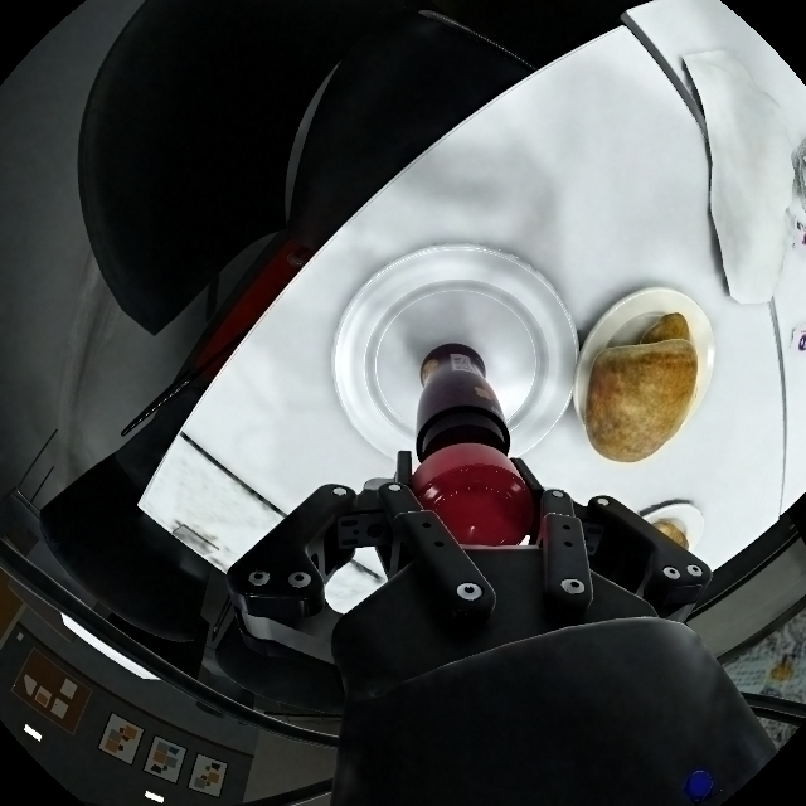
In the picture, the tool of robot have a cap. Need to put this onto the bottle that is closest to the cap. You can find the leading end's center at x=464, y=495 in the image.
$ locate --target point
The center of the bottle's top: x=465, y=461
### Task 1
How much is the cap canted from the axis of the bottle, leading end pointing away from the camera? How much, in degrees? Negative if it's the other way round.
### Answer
12
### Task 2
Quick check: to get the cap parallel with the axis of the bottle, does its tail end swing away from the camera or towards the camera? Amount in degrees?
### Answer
away, 12°
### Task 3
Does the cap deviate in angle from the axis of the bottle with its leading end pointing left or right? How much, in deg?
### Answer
left, 5°
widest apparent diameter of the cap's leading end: 114 px
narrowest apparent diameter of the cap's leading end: 95 px
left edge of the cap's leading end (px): x=408, y=504
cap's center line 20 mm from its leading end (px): x=471, y=521
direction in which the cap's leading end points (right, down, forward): [0.02, -0.27, 0.96]
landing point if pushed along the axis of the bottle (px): x=461, y=461
